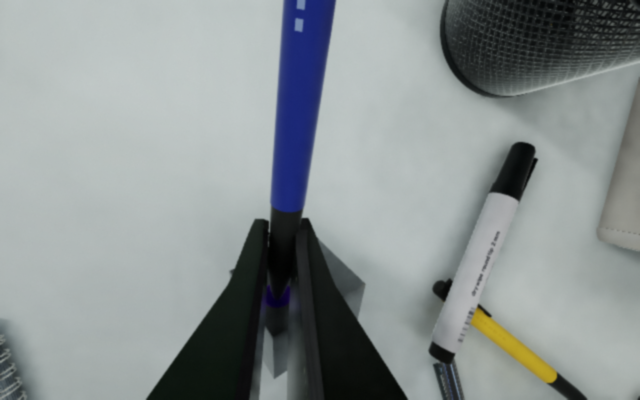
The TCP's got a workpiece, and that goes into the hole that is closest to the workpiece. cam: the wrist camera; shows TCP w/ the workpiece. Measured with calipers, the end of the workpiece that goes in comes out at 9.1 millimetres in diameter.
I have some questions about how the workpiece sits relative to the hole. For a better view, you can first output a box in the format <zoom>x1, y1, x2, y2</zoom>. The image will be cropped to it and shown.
<zoom>230, 230, 350, 350</zoom>
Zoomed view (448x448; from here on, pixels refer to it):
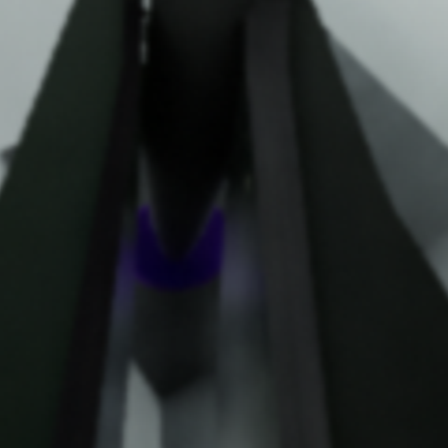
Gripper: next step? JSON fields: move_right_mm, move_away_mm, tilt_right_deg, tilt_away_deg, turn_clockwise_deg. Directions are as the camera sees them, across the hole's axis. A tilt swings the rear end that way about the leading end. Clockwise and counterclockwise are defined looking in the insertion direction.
{"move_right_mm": 0.2, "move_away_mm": 1.6, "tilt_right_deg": -5, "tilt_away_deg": 0, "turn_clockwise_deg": 0}
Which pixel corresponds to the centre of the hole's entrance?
[177, 241]
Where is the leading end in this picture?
[176, 250]
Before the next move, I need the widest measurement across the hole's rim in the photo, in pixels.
107 px
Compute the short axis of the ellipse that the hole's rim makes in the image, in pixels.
86 px
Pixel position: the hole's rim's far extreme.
[177, 199]
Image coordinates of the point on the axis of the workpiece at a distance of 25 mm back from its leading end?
[196, 63]
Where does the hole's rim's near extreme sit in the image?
[178, 286]
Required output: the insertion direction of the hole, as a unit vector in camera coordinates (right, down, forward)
[-0.07, 0.82, 0.57]
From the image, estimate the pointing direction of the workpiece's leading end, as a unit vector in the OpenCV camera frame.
[-0.15, 0.82, 0.55]
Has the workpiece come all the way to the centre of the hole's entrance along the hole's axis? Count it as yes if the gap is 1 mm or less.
Yes
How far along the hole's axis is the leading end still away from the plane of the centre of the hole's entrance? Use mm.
0.7 mm
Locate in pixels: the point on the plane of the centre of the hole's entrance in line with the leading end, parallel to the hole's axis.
[176, 254]
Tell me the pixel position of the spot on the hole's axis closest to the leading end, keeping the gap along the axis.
[177, 237]
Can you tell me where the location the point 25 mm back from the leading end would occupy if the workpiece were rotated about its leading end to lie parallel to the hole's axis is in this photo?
[173, 64]
